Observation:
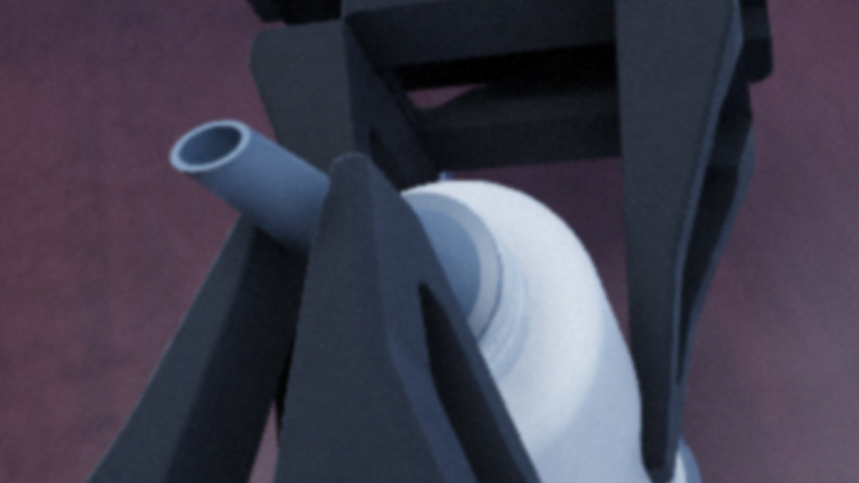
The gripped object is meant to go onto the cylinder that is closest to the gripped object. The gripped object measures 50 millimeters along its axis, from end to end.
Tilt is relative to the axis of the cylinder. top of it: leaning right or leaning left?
left
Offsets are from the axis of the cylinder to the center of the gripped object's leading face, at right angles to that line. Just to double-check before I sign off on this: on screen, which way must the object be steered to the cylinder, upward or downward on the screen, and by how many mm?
Upward, 3.2 mm
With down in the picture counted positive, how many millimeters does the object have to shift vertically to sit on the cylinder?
-3.2 mm
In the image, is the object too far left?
No
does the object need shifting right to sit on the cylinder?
no
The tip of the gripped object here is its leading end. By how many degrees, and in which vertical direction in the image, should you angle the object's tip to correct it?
5.0° down
